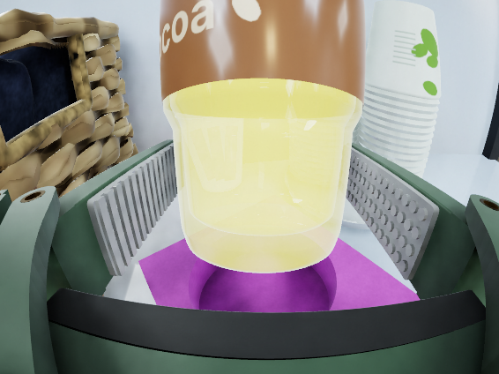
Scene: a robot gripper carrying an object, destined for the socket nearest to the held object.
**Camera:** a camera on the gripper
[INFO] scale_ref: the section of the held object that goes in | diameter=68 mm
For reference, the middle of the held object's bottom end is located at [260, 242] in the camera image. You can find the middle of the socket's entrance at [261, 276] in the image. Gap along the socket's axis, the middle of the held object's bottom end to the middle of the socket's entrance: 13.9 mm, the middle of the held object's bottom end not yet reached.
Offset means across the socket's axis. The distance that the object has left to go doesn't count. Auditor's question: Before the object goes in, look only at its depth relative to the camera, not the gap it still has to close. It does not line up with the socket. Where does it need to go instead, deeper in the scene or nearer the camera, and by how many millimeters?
Nearer the camera, 7.8 mm

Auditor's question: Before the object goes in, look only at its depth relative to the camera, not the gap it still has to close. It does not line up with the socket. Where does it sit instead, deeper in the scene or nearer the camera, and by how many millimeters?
Deeper in the scene, 7.8 mm

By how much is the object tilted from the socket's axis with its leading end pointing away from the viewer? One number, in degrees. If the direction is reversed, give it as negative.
-23

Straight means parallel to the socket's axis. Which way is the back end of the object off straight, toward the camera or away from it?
Away from the camera, by 23°.

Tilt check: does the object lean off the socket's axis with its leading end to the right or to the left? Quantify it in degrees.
left, 5°
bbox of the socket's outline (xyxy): [188, 226, 336, 346]
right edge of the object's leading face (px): [326, 242]
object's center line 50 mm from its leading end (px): [262, 125]
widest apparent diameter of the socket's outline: 148 px
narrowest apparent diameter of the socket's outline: 119 px
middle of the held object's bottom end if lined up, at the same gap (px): [260, 256]
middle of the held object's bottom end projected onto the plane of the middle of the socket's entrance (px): [261, 263]
